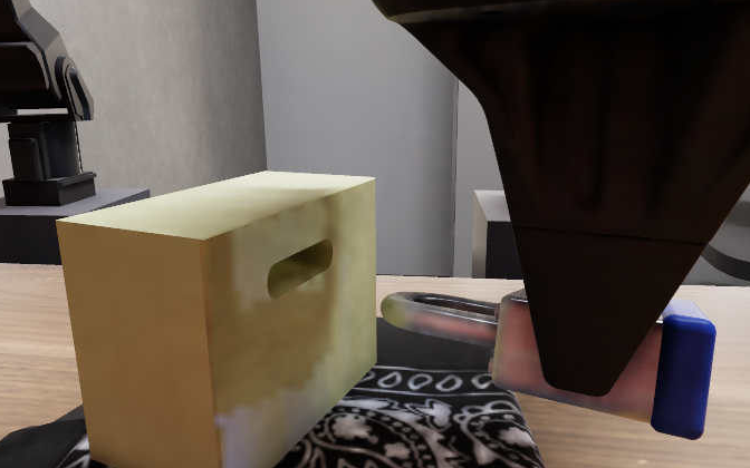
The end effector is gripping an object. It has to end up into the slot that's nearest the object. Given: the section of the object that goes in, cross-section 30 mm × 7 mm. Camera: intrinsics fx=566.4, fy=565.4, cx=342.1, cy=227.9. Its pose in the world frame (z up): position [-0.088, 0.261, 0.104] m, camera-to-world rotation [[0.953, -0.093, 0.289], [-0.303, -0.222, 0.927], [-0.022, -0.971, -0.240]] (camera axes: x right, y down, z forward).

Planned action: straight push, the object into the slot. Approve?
Not yet. Roll the object 14° anticlockwise, as seen from its rear end. Move the object 6.1 mm toward the top of the picture and 13.3 mm nearer to the camera. Then slide it straight in.
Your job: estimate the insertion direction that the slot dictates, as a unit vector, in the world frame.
[-0.70, 0.71, 0.00]
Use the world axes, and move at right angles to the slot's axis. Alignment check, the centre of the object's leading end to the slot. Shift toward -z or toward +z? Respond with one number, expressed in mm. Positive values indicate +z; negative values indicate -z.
+10.7
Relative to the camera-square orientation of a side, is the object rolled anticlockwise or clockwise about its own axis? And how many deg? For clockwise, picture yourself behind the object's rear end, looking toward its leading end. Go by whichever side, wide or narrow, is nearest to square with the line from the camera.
9° anticlockwise
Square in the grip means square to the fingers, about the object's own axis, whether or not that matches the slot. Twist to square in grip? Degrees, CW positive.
-12°
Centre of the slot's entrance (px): (303, 266)
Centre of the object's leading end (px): (385, 303)
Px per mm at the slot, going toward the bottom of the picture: 3.9
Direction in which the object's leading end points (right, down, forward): [-0.88, -0.11, 0.47]
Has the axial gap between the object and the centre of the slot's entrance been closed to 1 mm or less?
No
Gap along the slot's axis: 18.5 mm
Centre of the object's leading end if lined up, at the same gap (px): (368, 276)
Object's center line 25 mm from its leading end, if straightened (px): (479, 319)
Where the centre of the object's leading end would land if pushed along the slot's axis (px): (323, 293)
